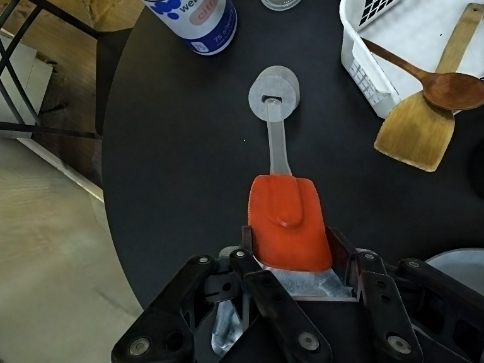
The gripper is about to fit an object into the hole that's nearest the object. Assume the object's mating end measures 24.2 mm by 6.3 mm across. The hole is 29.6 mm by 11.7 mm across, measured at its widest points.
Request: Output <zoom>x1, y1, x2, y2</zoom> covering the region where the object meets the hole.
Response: <zoom>220, 50, 320, 150</zoom>
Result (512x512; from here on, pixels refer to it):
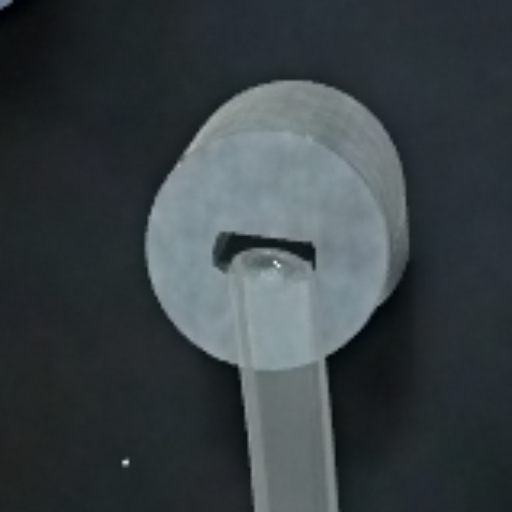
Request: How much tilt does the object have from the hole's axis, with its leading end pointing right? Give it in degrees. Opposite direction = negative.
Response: -13
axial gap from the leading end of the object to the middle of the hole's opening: 3 mm
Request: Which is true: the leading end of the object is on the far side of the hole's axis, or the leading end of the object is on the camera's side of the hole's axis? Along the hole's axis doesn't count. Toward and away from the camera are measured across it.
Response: camera's side
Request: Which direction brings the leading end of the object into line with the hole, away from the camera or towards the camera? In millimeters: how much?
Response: away, 3 mm
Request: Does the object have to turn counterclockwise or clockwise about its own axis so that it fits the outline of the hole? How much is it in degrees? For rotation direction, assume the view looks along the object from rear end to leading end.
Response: counterclockwise, 3 degrees
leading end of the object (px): (268,255)
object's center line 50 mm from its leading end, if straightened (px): (231,334)
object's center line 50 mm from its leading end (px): (279,340)
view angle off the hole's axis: 24 degrees
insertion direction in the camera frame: [0.28, -0.65, 0.71]
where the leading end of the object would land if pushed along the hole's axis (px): (270,250)
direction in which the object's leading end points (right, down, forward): [0.04, -0.69, 0.73]
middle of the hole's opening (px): (263,257)
